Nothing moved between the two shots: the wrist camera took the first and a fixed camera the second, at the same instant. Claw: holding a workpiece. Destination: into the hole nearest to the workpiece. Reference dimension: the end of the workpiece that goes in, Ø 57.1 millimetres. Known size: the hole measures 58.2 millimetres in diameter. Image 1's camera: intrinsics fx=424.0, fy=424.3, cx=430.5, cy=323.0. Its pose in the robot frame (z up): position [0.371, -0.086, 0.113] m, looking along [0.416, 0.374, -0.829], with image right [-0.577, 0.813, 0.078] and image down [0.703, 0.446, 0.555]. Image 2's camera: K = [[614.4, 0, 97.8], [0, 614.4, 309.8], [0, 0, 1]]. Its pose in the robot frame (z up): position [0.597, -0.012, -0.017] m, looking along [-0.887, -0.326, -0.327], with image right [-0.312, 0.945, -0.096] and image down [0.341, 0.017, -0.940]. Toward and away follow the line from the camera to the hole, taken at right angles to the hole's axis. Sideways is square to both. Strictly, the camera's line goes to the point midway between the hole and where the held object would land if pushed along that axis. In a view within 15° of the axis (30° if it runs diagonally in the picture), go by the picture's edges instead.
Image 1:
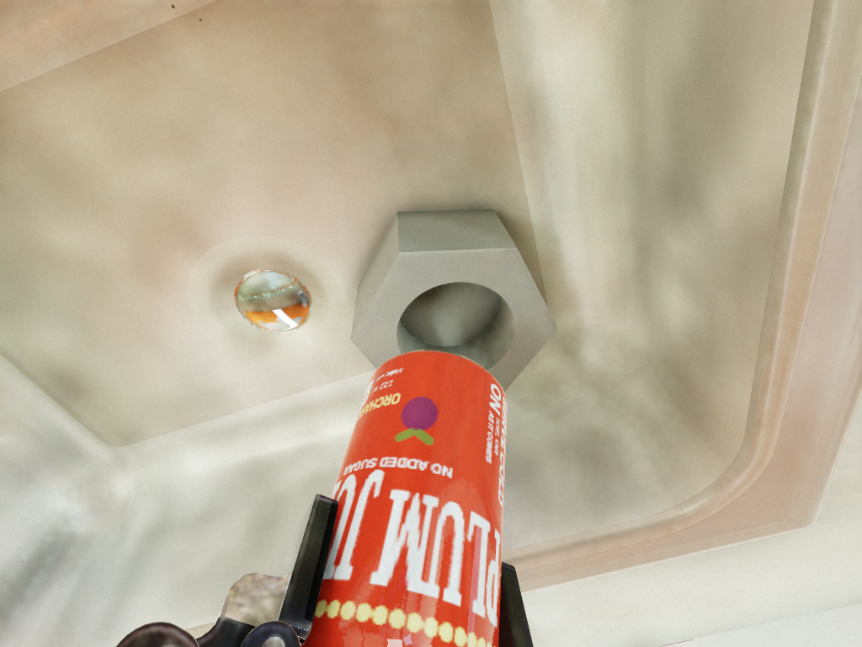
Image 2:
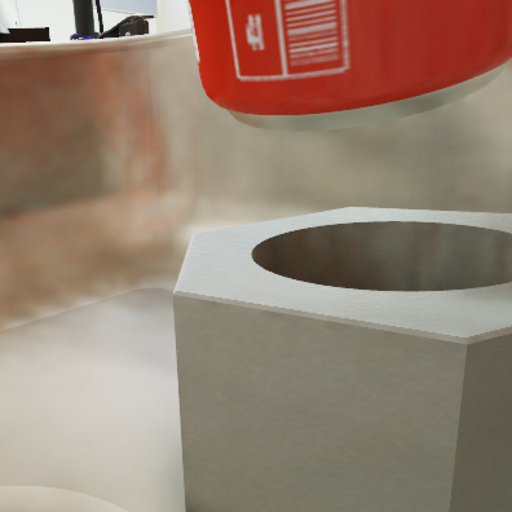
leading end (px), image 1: (439, 387)
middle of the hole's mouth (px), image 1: (456, 334)
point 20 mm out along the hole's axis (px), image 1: (461, 360)
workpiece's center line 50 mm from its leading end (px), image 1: (417, 505)
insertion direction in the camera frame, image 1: [-0.08, -0.55, 0.83]
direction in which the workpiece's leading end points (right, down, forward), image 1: [0.16, -0.68, 0.72]
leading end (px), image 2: (356, 83)
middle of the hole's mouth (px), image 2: (388, 249)
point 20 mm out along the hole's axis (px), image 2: (394, 156)
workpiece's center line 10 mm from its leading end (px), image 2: (353, 28)
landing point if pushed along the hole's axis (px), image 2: (349, 260)
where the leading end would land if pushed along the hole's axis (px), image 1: (432, 339)
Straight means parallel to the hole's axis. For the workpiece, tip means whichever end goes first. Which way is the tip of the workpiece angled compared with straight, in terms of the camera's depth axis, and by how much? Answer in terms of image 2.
Away from the camera, 16°
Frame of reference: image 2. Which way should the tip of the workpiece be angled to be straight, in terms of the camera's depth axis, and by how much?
Toward the camera, 16°
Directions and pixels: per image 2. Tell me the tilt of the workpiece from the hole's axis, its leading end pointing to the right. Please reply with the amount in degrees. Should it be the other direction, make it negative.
4
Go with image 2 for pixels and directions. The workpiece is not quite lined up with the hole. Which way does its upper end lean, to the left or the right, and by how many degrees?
To the left, 4°
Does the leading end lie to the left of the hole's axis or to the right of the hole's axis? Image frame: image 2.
left
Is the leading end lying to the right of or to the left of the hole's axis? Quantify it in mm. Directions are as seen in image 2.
left, 8 mm
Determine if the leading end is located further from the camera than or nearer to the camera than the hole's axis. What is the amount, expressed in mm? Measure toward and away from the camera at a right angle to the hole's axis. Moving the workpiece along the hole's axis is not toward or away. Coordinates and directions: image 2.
nearer, 9 mm
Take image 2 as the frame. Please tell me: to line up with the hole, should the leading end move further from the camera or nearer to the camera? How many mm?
further, 9 mm
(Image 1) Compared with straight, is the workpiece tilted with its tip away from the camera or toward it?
It's tilted with its tip toward the camera.
